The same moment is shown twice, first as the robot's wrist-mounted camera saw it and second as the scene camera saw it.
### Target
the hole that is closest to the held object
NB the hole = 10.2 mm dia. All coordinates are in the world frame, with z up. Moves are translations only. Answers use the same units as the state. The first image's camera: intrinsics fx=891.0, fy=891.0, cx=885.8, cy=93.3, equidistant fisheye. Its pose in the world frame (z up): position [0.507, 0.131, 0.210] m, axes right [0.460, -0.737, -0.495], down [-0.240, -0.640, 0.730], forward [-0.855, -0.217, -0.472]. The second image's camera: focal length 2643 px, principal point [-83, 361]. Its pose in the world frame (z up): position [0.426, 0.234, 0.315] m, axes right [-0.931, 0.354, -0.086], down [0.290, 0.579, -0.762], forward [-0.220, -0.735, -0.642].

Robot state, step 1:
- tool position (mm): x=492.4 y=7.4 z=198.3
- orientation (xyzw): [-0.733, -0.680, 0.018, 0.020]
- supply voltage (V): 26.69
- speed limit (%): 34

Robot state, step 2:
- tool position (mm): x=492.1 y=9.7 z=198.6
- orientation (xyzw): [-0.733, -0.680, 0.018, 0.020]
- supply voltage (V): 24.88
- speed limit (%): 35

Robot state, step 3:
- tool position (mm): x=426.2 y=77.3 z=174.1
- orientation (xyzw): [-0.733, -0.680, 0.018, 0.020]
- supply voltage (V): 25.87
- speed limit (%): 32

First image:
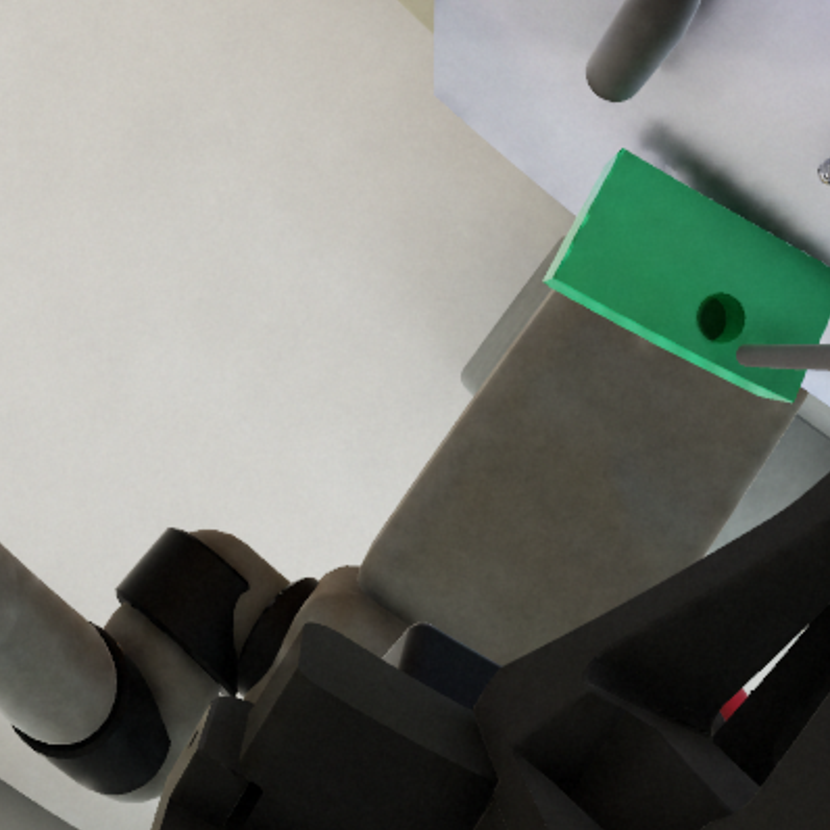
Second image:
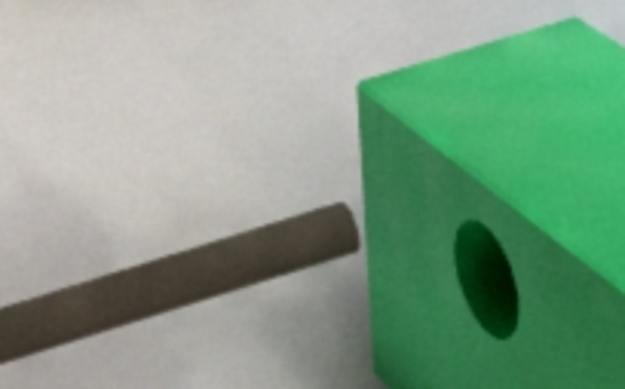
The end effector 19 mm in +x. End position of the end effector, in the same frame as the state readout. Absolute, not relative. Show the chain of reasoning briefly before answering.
Now at x=426.2 y=77.3 z=174.1
Move by x=19.0 y=0.0 z=0.0
x: 426.2 + 19.0 = 445.2
y: 77.3 + 0.0 = 77.3
z: 174.1 + 0.0 = 174.1
Answer: x=445.2 y=77.3 z=174.1

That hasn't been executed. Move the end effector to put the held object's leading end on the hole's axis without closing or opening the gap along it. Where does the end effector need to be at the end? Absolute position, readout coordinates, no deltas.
x=426.2 y=83.2 z=169.5
